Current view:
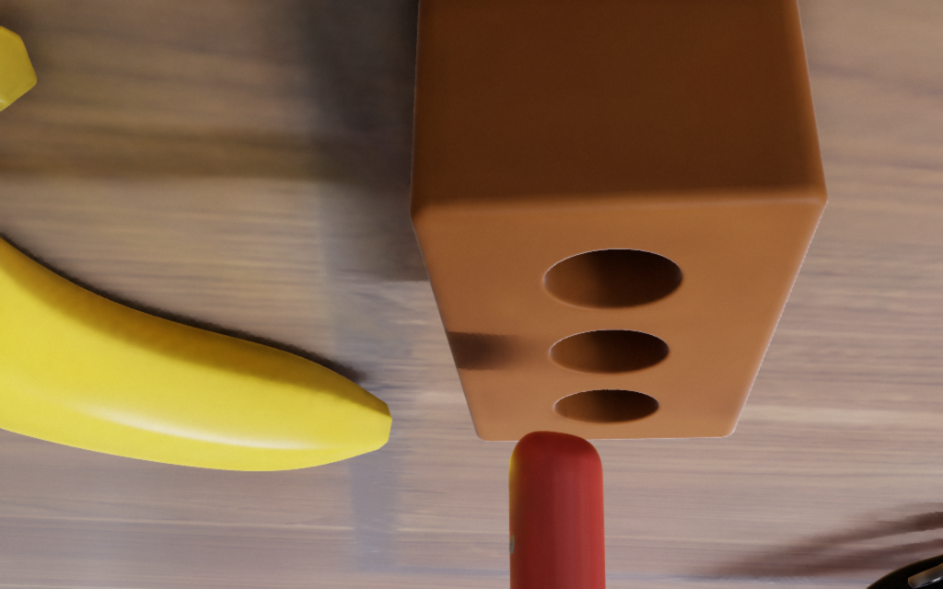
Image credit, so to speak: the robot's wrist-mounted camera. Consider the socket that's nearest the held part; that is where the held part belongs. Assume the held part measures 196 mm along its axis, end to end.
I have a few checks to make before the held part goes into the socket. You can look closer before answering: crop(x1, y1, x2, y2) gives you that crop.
crop(360, 170, 730, 540)
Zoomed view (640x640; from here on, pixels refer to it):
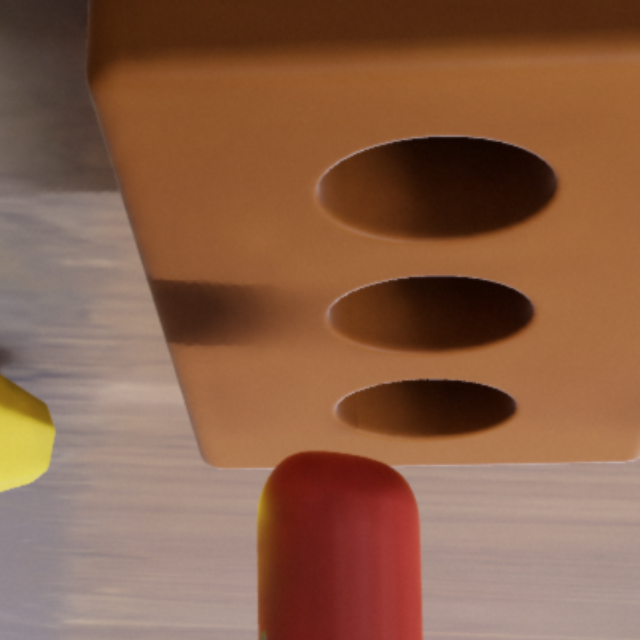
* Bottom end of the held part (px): [337, 459]
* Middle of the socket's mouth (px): [429, 316]
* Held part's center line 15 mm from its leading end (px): [326, 617]
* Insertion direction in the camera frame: [0.01, -0.90, 0.44]
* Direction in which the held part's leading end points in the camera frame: [0.10, -0.89, 0.44]
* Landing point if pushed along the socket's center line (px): [333, 310]
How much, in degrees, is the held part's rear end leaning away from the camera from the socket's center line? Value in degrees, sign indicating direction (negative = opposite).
-1
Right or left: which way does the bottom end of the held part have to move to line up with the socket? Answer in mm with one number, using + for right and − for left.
+9.3
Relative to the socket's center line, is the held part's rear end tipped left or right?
Left
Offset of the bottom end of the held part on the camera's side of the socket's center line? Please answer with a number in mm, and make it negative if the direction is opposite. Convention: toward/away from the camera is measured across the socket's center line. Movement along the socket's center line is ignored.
+2.2
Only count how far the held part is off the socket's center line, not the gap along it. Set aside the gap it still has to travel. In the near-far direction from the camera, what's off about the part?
It's too near the camera.
